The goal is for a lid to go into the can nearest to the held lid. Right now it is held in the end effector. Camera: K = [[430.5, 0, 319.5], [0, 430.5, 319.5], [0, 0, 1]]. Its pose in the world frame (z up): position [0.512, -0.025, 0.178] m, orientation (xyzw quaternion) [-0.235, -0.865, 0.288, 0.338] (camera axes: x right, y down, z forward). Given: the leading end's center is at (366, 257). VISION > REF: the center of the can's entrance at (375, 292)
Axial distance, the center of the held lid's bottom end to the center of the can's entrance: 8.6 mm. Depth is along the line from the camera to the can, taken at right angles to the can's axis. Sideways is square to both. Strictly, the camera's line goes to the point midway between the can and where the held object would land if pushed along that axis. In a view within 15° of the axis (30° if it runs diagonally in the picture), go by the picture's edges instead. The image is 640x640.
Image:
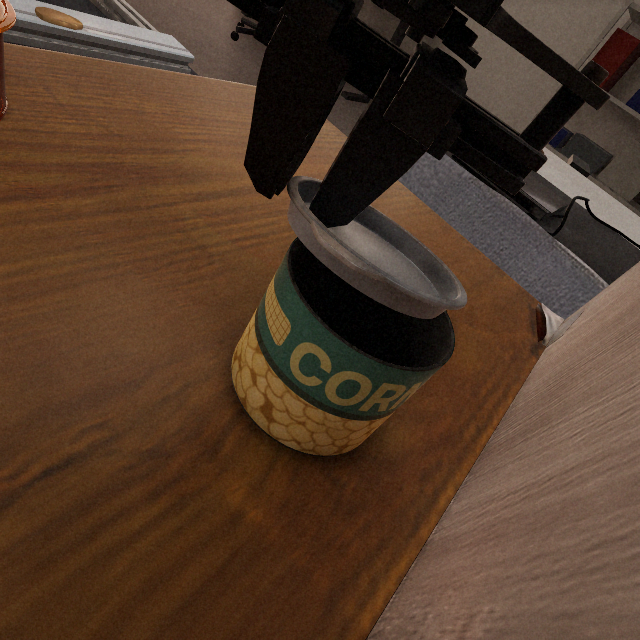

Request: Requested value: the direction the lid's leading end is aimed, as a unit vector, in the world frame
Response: [0.18, 0.07, -0.98]
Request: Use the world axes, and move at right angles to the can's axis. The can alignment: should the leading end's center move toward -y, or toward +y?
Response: +y
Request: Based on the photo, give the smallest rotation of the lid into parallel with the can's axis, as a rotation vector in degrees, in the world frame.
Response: [-4, 10, 0]
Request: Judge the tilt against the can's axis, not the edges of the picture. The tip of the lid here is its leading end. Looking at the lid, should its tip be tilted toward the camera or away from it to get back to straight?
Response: away
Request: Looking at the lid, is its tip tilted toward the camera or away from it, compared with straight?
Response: toward
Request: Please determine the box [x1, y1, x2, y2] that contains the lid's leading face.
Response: [286, 204, 440, 319]
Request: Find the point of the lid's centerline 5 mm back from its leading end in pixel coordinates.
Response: (375, 245)
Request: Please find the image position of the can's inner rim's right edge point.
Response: (451, 346)
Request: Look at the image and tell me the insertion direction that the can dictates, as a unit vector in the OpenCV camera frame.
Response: [-0.45, 0.66, 0.61]
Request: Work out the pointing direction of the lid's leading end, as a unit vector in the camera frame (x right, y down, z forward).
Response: [-0.52, 0.73, 0.44]
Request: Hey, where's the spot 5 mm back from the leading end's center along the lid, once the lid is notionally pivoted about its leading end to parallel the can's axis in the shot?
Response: (374, 246)
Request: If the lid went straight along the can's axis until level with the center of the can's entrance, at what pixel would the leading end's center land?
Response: (353, 276)
